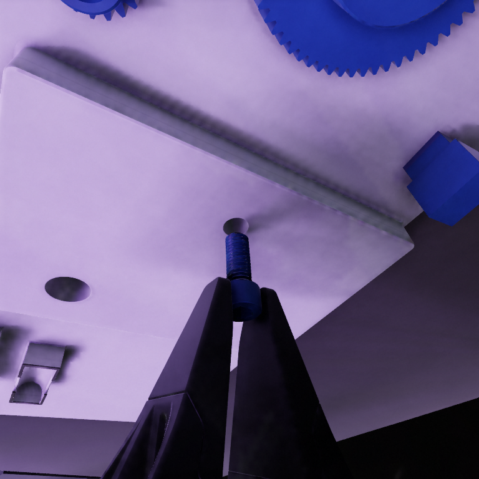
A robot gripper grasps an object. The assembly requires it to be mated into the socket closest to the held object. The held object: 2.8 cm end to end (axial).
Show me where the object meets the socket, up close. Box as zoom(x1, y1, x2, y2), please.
zoom(170, 170, 300, 300)
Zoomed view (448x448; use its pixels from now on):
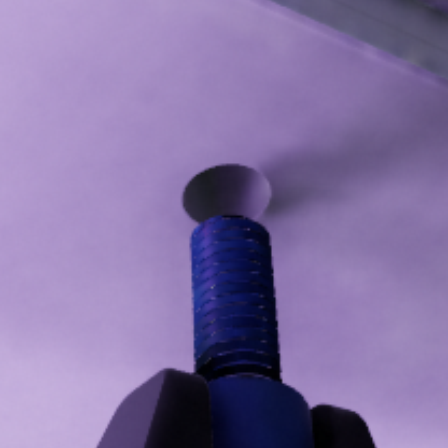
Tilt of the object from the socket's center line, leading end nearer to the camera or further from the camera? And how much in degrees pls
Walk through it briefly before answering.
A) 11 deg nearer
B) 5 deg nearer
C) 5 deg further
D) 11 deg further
If it were straight, the object would be seen about 46° from end-on
It's seen about 51° from end-on
Its tail end leans 51 - 46 = 5° further from the camera, so its leading end points nearer to the camera
Answer: B
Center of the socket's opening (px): (226, 197)
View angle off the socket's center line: 45 deg
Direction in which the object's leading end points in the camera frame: [-0.06, -0.77, 0.63]
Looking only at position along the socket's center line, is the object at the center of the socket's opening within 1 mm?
No
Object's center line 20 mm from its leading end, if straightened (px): (254, 397)
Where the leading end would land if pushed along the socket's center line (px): (224, 201)
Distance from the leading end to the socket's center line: 0.6 mm
